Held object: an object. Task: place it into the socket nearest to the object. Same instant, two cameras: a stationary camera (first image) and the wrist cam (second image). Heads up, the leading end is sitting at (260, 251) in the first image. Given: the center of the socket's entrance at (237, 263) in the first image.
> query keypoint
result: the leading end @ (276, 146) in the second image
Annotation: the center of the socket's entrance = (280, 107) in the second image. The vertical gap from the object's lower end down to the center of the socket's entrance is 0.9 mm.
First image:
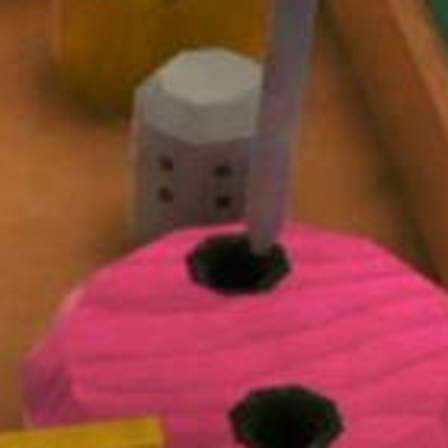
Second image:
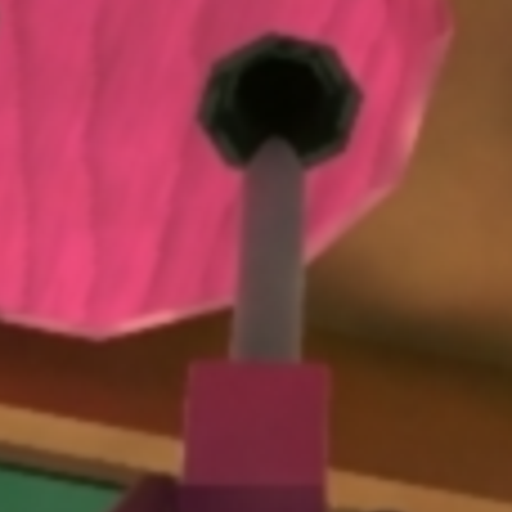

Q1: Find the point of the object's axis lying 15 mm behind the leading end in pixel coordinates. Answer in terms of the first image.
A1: (276, 131)
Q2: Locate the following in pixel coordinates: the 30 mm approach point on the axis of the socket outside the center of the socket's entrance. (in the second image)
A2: (316, 366)
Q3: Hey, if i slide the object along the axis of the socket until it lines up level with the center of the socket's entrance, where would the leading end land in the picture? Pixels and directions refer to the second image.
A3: (275, 139)
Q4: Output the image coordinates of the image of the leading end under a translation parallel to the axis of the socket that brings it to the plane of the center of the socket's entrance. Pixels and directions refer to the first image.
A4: (259, 259)
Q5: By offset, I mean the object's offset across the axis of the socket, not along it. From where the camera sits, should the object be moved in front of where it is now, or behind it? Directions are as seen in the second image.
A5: in front
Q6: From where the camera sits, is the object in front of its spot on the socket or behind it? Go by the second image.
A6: behind
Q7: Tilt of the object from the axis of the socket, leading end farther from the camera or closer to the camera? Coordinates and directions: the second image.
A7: closer
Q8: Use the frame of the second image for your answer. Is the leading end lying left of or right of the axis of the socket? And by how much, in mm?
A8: 0.6 mm left
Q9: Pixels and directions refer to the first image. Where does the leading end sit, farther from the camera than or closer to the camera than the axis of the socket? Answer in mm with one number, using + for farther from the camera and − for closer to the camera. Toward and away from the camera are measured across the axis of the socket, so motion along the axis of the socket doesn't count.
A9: 0.8
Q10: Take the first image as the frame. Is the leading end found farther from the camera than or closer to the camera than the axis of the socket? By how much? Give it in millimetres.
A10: 0.8 mm farther
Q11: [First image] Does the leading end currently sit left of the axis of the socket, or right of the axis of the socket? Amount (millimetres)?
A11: 2.2 mm right
